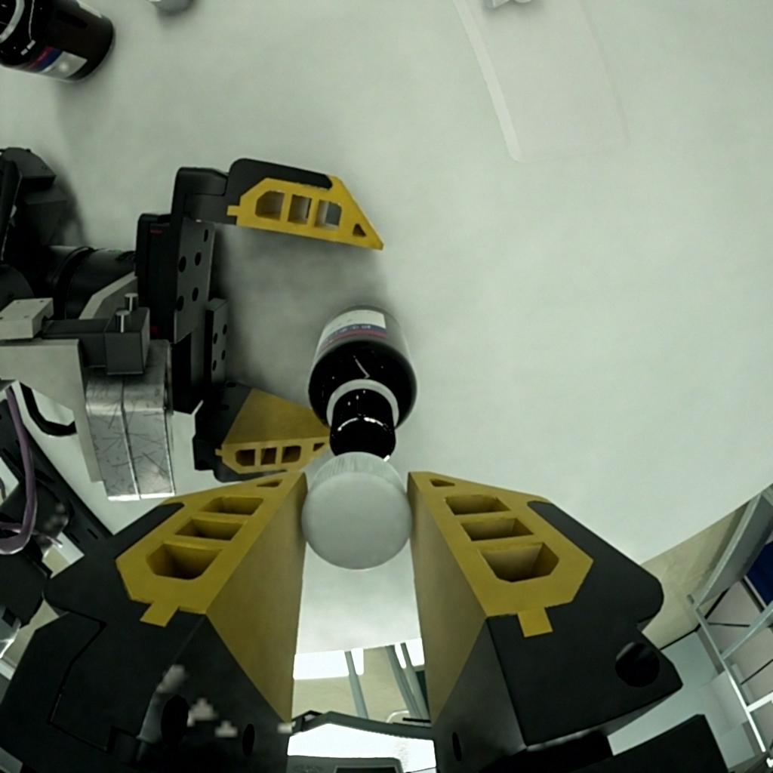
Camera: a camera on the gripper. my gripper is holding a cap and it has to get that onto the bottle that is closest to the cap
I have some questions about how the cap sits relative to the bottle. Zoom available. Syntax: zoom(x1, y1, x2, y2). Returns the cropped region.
zoom(260, 330, 530, 600)
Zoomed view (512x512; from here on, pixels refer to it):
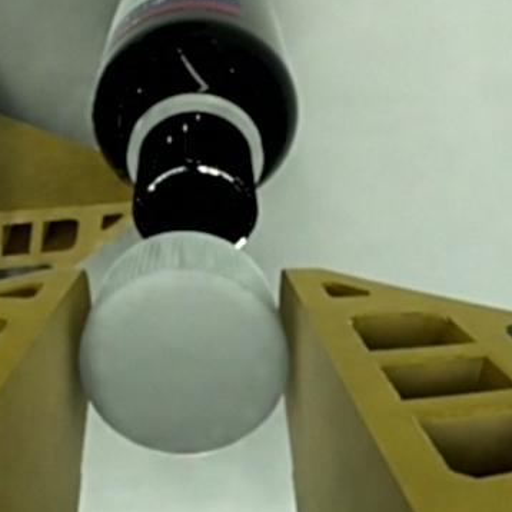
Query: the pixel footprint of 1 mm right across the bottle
5.5
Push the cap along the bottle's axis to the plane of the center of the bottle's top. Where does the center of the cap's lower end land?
[186, 212]
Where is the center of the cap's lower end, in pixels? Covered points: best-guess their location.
[185, 318]
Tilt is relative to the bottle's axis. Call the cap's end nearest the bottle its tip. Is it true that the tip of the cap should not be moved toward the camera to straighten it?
No
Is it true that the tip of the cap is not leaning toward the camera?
Yes
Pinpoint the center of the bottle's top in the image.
[195, 213]
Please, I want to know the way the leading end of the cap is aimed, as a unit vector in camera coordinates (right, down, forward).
[-0.06, -0.06, 1.00]
